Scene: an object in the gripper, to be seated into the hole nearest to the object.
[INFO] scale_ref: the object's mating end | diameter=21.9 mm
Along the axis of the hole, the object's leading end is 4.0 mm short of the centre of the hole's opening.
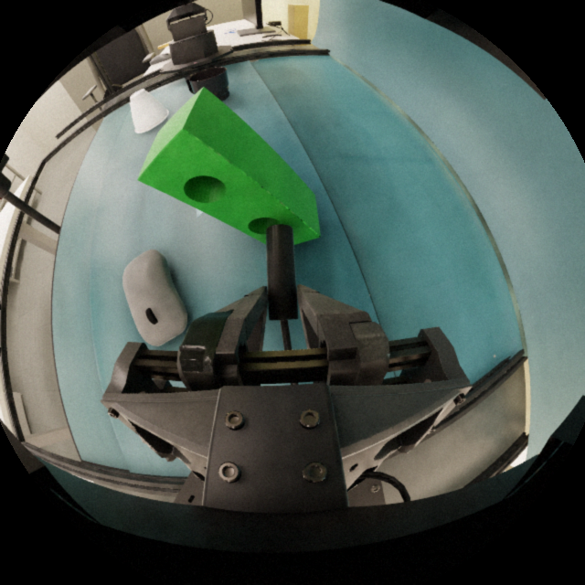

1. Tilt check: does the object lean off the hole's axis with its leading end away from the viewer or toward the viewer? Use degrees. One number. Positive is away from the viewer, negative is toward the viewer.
-5
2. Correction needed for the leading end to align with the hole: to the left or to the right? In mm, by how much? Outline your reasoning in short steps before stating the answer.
Leading end at (279, 229), hole at (264, 226)
Gap along the axis ≈ 4.0 mm
Pushed straight in, it lands at (279, 225)
Its miss has a component of 14.4 px to the right
Scale that way ≈ 1.23 px/mm
Offset = 14.4 / 1.23 = 11.7 mm
Answer: Left, 11.7 mm
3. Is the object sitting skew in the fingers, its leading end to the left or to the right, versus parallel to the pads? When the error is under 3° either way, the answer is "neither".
neither
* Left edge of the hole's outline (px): (247, 227)
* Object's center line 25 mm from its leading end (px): (280, 258)
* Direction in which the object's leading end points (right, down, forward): [-0.06, -0.99, 0.13]
